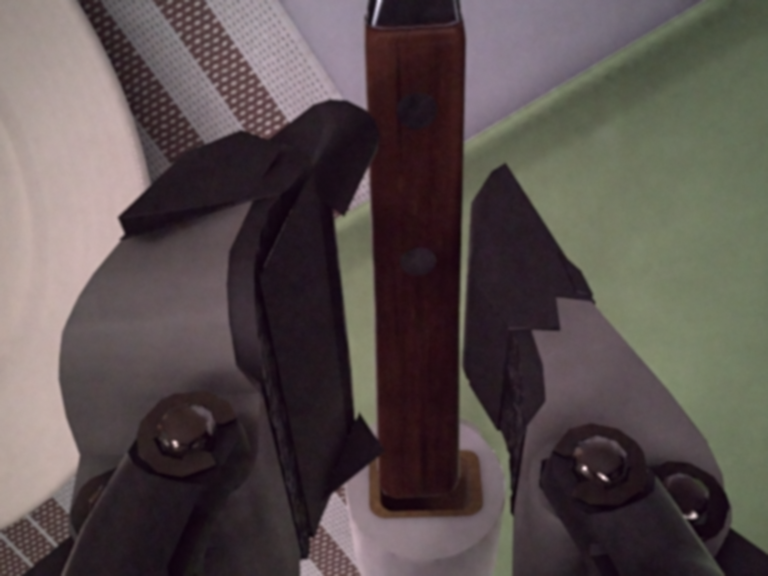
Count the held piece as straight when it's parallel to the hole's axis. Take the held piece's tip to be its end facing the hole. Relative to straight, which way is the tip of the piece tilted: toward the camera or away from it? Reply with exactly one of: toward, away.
toward
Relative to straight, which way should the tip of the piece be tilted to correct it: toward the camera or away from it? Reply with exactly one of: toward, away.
away
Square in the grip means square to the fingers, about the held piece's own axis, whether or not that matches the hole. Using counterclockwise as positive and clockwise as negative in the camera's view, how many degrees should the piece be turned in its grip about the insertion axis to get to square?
-4°
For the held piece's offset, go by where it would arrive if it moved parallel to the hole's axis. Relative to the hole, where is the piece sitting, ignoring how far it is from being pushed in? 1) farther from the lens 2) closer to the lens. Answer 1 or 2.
2
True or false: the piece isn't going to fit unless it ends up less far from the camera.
False
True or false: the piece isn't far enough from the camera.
True
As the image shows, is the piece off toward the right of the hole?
No
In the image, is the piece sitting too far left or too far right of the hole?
Left
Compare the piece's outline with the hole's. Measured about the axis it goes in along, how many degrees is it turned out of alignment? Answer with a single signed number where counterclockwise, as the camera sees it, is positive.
+3 degrees
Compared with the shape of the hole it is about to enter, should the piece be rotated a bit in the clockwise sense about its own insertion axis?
Yes
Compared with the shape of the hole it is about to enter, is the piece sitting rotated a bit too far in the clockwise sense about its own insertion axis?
No
